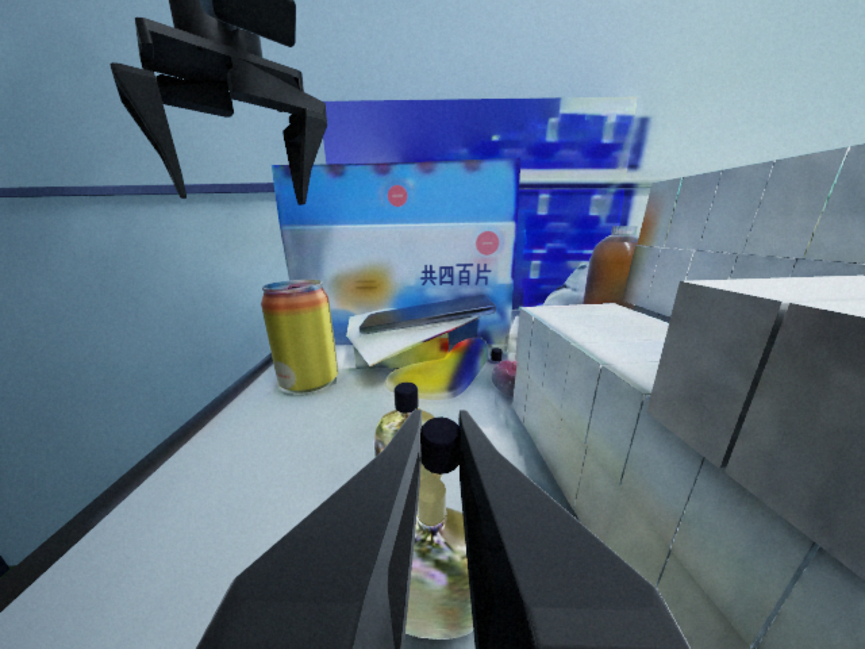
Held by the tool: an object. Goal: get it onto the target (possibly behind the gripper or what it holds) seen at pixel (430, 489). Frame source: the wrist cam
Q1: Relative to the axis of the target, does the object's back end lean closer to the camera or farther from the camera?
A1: closer
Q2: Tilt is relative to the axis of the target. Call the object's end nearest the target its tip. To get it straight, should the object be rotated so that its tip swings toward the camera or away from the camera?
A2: Toward the camera
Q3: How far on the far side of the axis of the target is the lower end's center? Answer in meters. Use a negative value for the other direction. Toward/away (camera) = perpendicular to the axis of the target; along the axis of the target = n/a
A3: +0.002
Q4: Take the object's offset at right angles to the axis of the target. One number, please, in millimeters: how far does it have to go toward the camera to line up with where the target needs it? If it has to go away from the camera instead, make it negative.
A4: +2 mm
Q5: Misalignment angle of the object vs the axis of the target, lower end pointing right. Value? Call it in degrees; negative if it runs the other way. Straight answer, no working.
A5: -0.8
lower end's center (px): (440, 457)
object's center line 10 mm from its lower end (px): (440, 437)
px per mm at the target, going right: 2.6
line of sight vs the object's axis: 41.5°
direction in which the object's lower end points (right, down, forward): [0.01, 0.91, 0.40]
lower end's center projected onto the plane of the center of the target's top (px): (440, 483)
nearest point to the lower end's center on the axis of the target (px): (430, 463)
